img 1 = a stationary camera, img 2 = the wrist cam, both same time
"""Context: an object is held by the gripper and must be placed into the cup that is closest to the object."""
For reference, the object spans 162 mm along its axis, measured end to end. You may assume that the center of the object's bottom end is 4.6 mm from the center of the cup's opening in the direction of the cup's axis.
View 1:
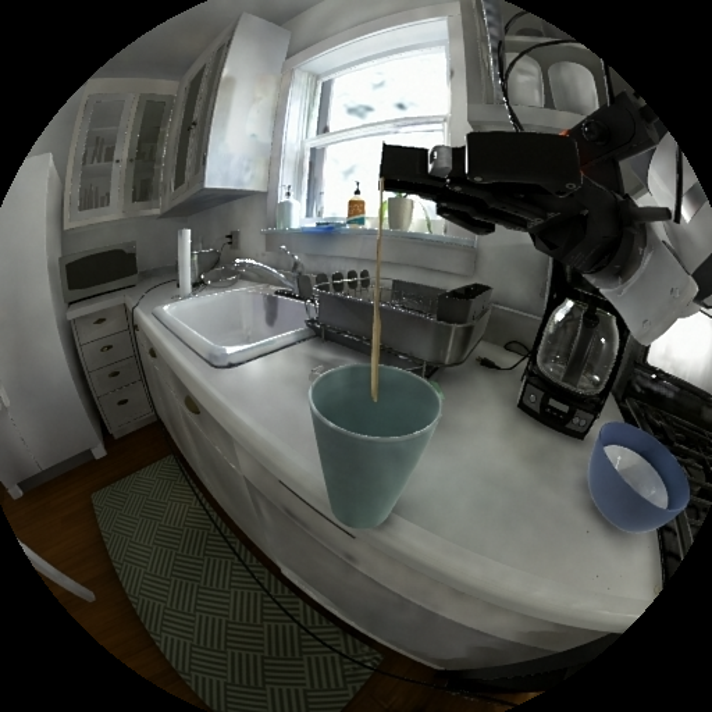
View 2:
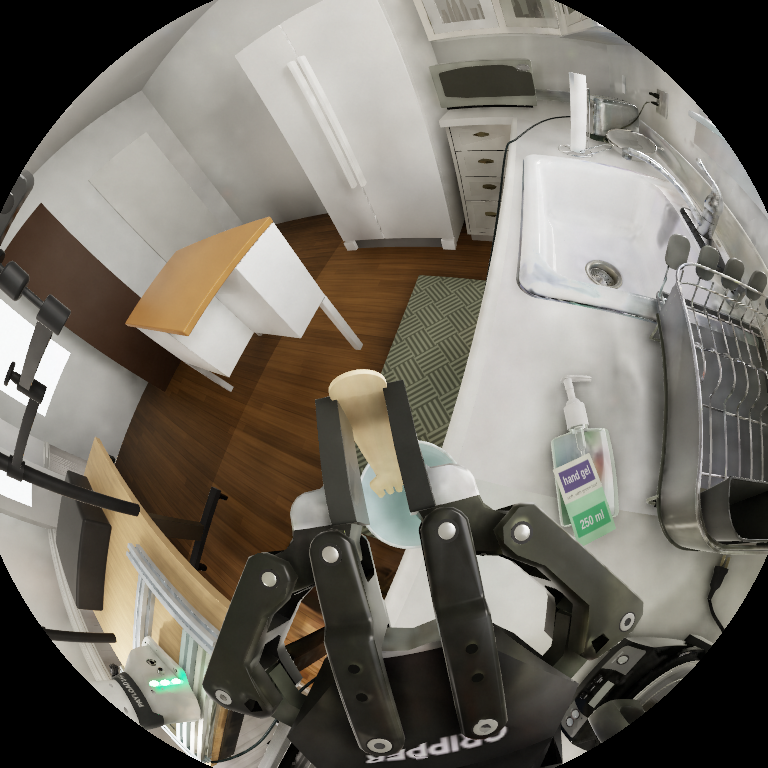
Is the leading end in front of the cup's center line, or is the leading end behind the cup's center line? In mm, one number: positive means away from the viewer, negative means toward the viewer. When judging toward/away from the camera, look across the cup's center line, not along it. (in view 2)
9

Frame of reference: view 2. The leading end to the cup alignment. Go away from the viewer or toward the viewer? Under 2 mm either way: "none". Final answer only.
toward

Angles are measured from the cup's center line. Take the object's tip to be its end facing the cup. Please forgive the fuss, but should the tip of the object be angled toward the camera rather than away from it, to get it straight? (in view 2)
Yes

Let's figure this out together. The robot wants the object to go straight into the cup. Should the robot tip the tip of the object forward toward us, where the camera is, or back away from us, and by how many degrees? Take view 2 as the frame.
Forward toward us, 10 degrees.

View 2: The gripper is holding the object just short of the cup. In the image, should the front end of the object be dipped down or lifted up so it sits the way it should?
up

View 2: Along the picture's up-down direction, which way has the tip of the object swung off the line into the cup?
Downward
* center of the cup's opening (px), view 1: (376, 393)
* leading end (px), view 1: (373, 394)
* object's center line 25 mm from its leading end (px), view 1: (376, 354)
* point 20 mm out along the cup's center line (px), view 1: (380, 366)
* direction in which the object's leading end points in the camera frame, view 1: [-0.04, 0.98, 0.20]
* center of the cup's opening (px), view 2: (408, 493)
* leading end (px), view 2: (395, 492)
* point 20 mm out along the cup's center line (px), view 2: (401, 491)
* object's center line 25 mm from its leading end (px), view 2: (393, 486)
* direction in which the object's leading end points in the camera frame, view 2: [0.11, 0.54, 0.84]
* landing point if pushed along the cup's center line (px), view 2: (397, 493)
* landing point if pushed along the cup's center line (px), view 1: (372, 400)
